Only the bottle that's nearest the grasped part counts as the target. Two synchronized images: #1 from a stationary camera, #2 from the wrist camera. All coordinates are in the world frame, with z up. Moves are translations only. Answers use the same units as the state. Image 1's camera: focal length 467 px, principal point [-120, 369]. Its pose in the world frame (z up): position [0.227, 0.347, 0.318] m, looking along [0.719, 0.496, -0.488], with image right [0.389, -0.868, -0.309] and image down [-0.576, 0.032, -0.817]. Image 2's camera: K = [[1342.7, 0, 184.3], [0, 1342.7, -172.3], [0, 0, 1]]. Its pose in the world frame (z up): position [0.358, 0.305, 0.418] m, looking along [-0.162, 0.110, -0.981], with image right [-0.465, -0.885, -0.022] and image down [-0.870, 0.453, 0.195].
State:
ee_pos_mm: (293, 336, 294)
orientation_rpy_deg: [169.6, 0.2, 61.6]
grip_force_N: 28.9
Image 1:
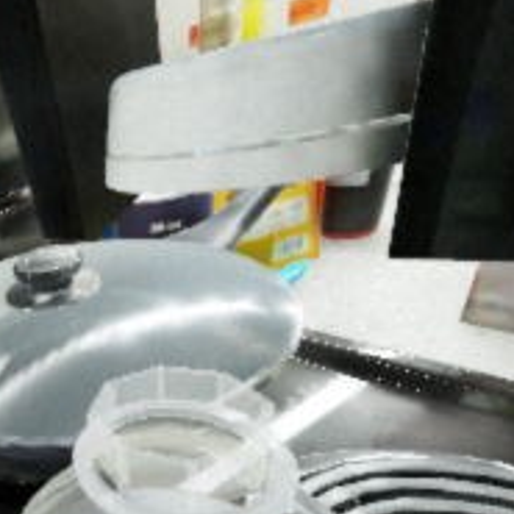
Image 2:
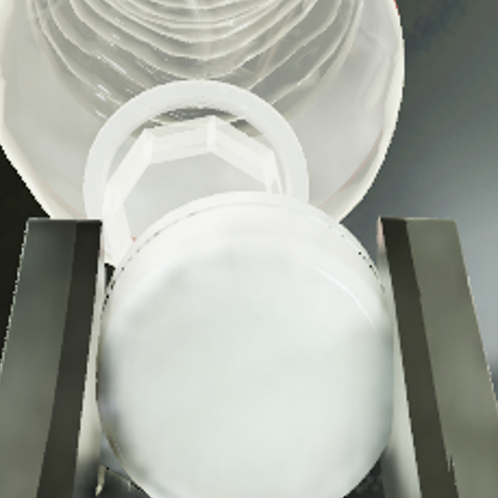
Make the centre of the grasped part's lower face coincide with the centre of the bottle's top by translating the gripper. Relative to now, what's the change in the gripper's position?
(-3, 7, -32)
